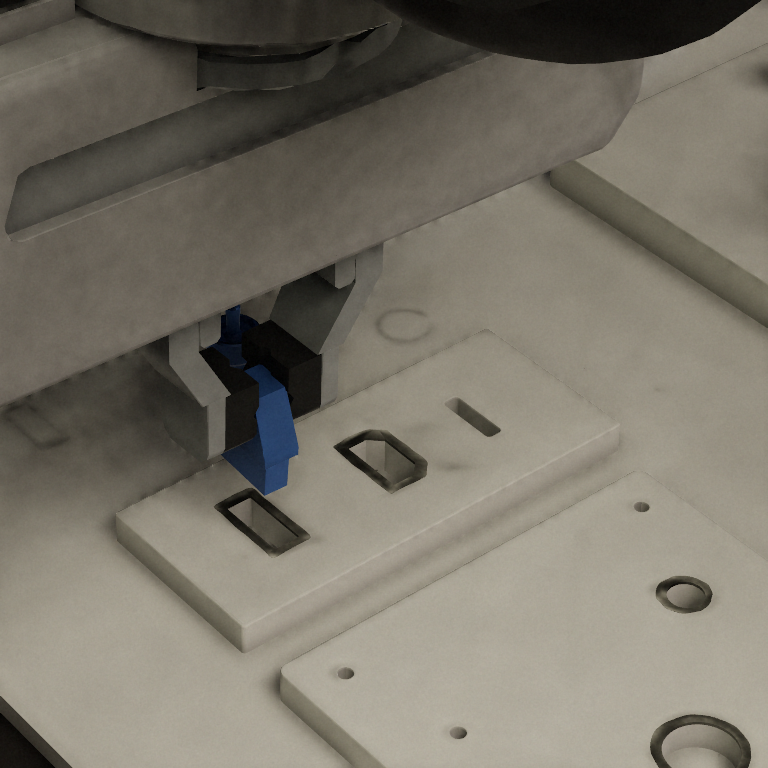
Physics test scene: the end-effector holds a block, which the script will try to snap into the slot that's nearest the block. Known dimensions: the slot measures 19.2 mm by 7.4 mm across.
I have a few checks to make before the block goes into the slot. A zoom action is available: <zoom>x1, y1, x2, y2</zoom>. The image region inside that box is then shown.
<zoom>130, 350, 380, 600</zoom>
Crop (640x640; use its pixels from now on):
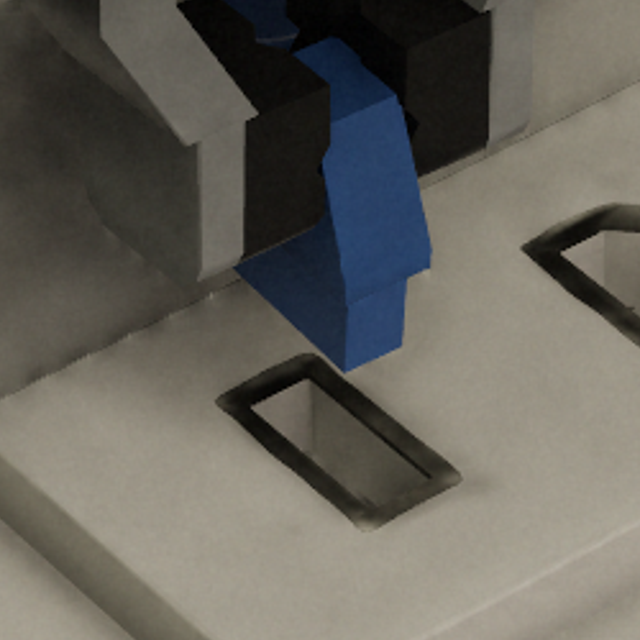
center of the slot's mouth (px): [339, 440]
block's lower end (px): [313, 303]
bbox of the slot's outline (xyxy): [244, 371, 435, 511]
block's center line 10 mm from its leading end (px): [318, 220]
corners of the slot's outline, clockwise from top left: [244, 403], [307, 371], [435, 477], [371, 511]
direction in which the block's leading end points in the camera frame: [-0.07, 0.77, 0.64]
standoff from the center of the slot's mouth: 16 mm
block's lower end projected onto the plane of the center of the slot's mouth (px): [316, 438]
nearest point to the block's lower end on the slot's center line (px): [336, 306]
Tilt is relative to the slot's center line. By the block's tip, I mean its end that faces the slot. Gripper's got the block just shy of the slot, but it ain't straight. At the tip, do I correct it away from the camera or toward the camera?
Toward
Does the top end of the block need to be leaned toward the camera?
No
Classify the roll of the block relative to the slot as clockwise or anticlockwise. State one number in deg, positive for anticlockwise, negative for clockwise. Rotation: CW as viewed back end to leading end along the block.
-1
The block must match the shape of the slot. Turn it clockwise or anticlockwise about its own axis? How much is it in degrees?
anticlockwise, 1°
